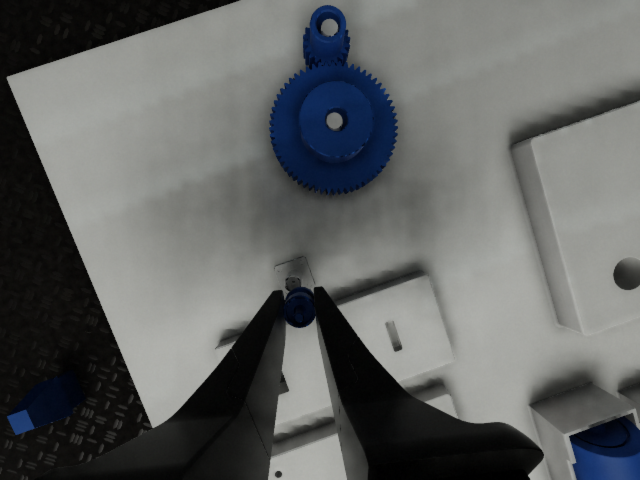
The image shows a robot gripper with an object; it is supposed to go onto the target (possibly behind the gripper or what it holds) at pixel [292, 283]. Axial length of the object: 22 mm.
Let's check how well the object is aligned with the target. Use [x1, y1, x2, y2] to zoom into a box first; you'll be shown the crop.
[240, 250, 340, 350]
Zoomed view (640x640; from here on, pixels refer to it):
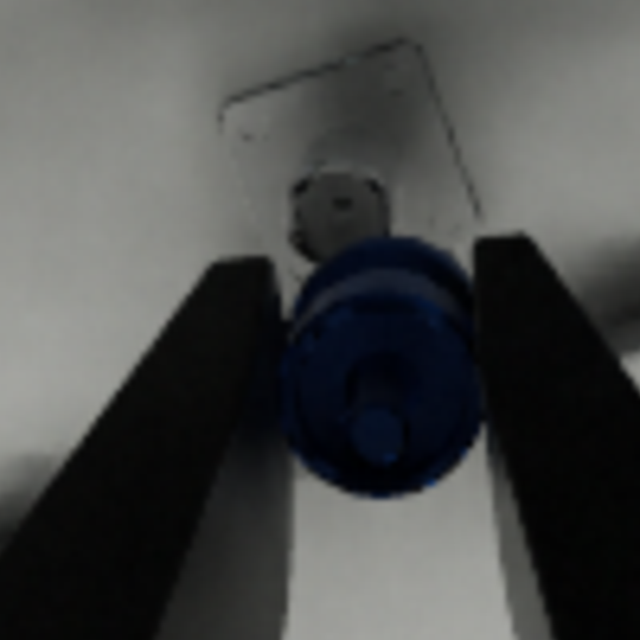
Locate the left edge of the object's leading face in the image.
[290, 314]
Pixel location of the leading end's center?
[389, 332]
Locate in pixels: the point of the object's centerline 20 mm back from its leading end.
[379, 422]
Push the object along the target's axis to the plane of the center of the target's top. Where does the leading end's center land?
[389, 329]
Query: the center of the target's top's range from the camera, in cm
12.1 cm
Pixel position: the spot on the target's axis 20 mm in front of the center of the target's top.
[315, 292]
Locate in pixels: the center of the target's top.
[337, 215]
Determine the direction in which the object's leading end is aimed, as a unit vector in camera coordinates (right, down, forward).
[-0.05, -0.03, 1.00]
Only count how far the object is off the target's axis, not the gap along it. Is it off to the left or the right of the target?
right
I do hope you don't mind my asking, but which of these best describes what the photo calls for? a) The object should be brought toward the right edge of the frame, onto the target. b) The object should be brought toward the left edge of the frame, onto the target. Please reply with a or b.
b
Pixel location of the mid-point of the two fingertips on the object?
[365, 304]
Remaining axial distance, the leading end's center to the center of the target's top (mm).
Hard to tell from nearly end-on: probably 0 to 8 mm. A look from the side would help.
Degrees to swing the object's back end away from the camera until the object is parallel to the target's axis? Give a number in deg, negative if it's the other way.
2
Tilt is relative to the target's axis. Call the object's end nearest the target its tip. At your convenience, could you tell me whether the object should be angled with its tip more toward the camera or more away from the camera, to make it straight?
Toward
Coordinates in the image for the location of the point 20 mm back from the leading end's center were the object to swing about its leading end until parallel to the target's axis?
[376, 433]
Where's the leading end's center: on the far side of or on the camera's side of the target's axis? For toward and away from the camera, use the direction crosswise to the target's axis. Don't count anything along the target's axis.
far side
